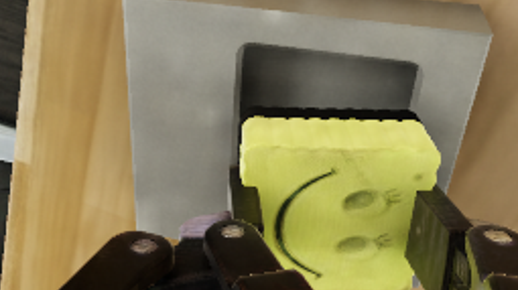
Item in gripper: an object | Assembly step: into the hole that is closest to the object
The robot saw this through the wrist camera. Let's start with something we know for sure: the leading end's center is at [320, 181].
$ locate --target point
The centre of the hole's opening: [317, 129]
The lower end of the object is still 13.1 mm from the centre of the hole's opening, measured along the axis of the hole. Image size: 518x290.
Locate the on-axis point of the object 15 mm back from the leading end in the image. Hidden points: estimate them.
[329, 213]
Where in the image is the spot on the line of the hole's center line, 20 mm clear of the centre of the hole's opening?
[312, 168]
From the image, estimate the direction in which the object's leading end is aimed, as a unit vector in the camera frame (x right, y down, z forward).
[0.03, -0.43, 0.90]
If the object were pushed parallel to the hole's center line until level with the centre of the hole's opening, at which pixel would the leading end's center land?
[323, 155]
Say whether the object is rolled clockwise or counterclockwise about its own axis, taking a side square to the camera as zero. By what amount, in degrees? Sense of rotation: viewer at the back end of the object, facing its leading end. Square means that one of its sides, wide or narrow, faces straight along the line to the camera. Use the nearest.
18° clockwise
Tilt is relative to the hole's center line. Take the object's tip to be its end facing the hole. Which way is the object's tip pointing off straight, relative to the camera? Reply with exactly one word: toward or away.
away
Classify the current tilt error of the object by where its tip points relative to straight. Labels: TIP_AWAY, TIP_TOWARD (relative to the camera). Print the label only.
TIP_AWAY
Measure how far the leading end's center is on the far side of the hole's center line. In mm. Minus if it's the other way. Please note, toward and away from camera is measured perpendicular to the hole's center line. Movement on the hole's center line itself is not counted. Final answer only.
10
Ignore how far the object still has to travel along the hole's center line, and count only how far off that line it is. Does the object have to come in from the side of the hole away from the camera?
Yes
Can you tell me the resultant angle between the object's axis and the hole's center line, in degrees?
13
